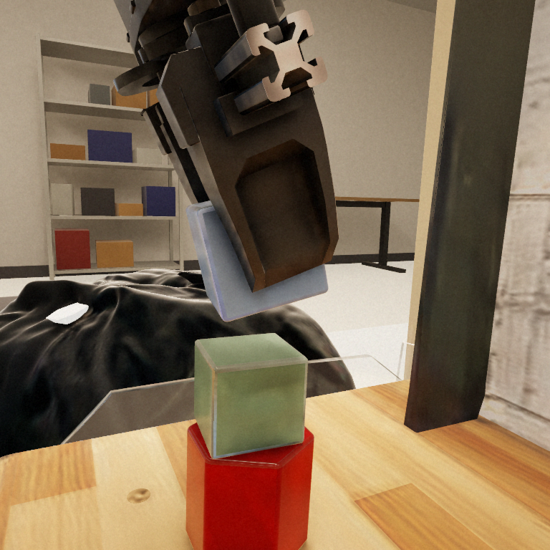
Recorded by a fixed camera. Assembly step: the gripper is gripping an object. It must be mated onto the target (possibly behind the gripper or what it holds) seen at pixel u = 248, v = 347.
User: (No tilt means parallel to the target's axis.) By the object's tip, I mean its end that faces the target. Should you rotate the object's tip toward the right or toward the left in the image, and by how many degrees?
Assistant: Toward the left, 13.3°
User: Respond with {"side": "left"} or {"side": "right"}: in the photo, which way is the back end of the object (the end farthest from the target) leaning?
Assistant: {"side": "left"}
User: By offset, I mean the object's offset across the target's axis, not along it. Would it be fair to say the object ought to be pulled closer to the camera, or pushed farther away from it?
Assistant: pushed
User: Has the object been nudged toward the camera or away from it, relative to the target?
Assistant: Toward it
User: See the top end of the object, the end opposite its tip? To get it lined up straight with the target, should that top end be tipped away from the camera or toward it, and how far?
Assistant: Away from the camera, 4.3 degrees.
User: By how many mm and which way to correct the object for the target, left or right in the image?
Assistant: 4.5 mm left
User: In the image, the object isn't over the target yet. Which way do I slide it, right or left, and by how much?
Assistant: Left, 4.5 mm
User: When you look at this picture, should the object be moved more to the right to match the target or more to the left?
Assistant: left
